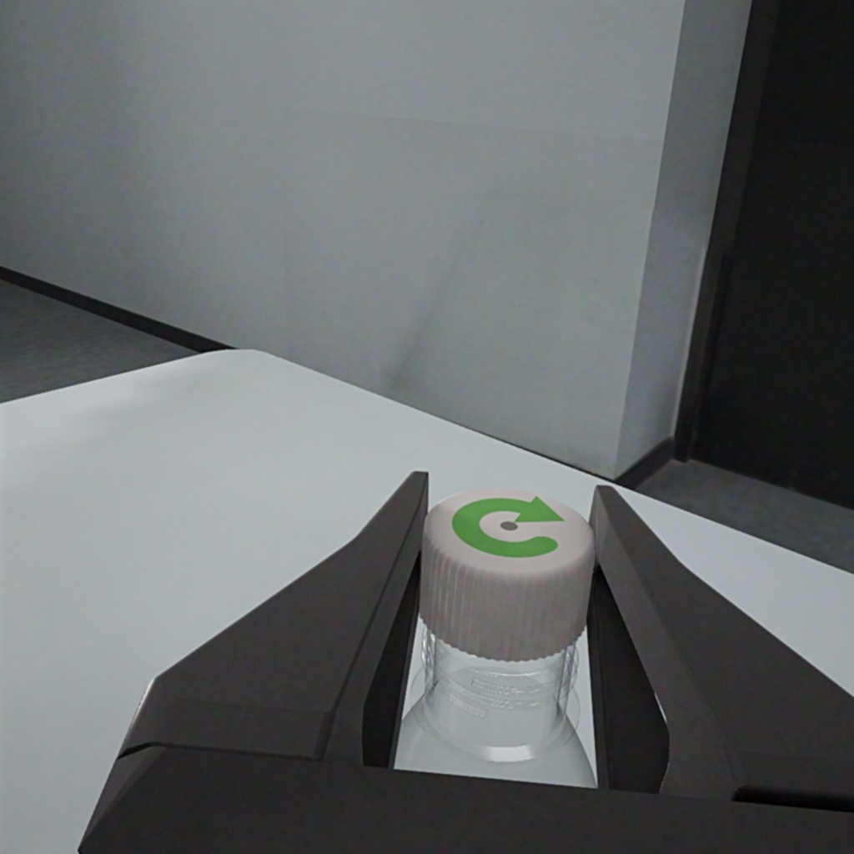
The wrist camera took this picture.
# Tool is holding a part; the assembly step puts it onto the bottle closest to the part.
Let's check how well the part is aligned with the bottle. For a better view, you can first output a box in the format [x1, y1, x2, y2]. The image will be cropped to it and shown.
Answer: [350, 510, 650, 810]
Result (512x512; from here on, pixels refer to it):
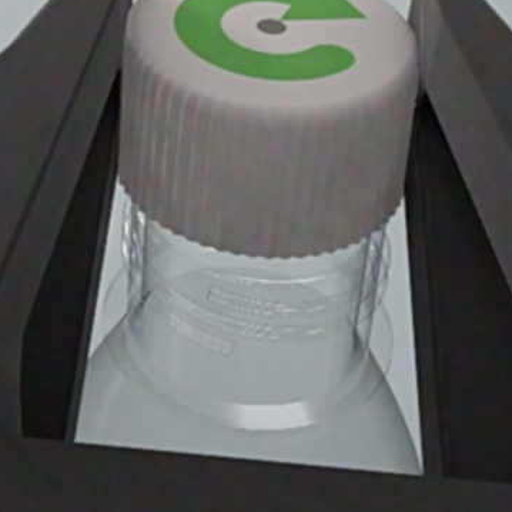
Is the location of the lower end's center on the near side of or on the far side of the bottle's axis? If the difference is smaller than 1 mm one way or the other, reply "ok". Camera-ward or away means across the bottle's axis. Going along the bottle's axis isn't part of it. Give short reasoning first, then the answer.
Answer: Lower end at [258, 162], bottle at [258, 199]
Gap along the axis ≈ 3.8 mm
Pushed straight on, it lands at [255, 190]
Its miss has a component of 8.6 px to the far side
Scale that way ≈ 5.62 px/mm
Offset = 8.6 / 5.62 = 1.5 mm
Answer: far side
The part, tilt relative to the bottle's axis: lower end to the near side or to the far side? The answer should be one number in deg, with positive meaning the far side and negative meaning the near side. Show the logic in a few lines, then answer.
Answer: Lower end at [258, 162]
10 mm back along its center line: [266, 83]
If it were straight, that would be at [265, 83]
The difference has a component of 0.4 px to the near side
At about 5.11 px/mm, that's 0.4 / 5.11 = 0.1 mm
Its top leans asin(0.1 / 10) = 1° that way, so its lower end points to the far side
Answer: 1
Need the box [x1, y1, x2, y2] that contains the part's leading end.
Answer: [113, 81, 404, 258]
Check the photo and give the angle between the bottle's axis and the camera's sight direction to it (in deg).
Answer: 53 degrees
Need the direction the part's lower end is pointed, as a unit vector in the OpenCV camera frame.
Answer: [-0.05, 0.91, 0.41]
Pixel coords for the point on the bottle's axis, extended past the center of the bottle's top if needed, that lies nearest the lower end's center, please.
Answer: [261, 170]
